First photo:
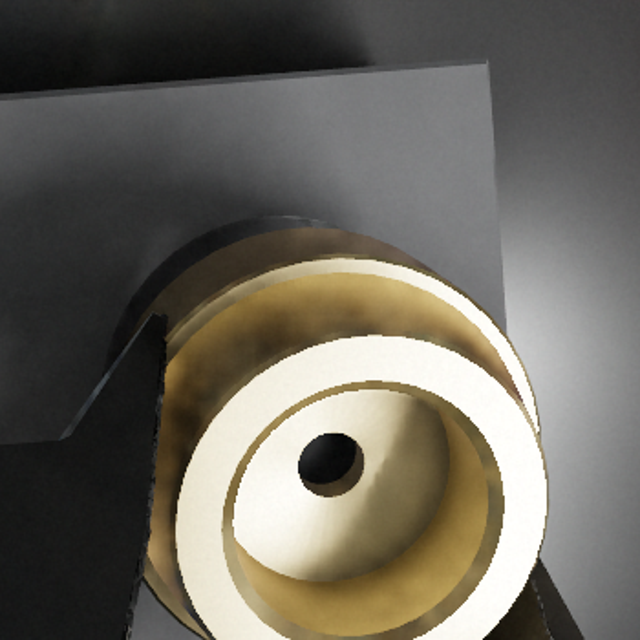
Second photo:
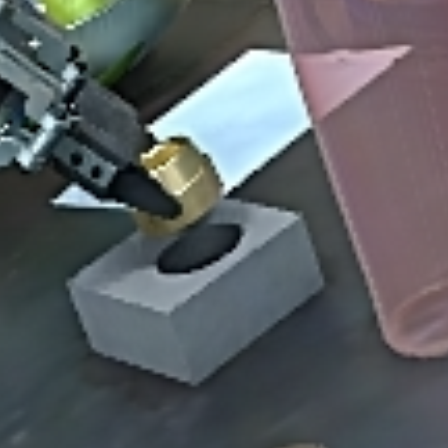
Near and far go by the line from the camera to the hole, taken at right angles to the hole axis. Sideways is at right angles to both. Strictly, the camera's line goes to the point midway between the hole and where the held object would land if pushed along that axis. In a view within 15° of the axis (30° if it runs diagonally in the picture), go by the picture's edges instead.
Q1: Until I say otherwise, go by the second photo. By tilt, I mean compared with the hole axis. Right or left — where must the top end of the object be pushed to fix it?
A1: It must be pushed to the right.
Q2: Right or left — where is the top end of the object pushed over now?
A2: It is pushed over to the left.
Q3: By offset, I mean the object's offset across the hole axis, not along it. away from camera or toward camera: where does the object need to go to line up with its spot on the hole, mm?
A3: toward camera, 2.7 mm
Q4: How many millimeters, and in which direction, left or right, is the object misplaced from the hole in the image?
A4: 0.8 mm, left
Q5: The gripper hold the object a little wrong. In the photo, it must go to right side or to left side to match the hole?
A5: Right side
